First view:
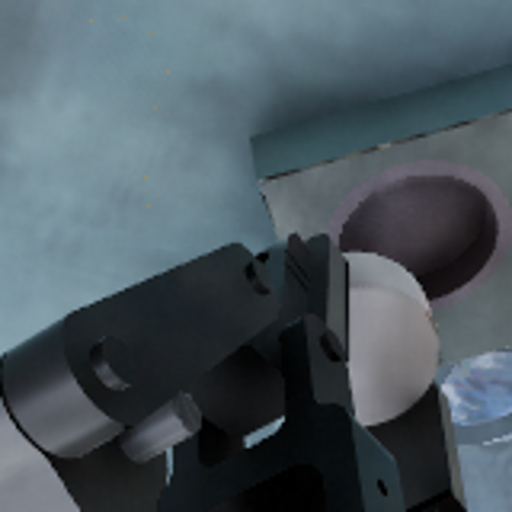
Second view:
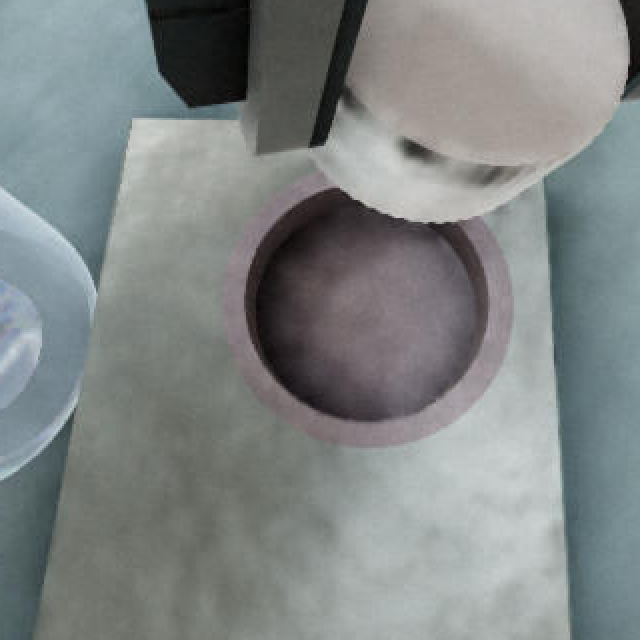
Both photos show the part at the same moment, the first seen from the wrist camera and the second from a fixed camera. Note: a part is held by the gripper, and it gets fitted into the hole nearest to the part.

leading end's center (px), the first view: (350, 320)
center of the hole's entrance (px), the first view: (419, 242)
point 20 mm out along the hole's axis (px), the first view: (438, 301)
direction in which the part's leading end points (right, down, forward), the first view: [-0.14, -0.46, 0.87]
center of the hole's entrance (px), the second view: (364, 294)
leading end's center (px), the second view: (416, 98)
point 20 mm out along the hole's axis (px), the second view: (366, 256)
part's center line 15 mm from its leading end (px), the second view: (473, 14)
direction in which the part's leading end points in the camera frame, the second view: [-0.17, 0.27, 0.95]
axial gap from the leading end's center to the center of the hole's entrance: 24 mm
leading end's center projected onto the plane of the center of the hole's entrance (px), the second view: (401, 182)
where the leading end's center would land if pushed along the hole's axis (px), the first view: (333, 247)
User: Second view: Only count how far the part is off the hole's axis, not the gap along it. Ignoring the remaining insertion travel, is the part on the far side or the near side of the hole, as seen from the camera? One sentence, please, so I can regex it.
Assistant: It is on the far side.
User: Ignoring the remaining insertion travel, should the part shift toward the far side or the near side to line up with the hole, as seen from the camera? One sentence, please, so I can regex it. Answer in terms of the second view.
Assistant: It should shift toward the near side.
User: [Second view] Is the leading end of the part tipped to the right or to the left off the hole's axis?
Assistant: left
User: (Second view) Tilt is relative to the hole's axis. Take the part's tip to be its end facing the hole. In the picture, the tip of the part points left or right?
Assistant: left
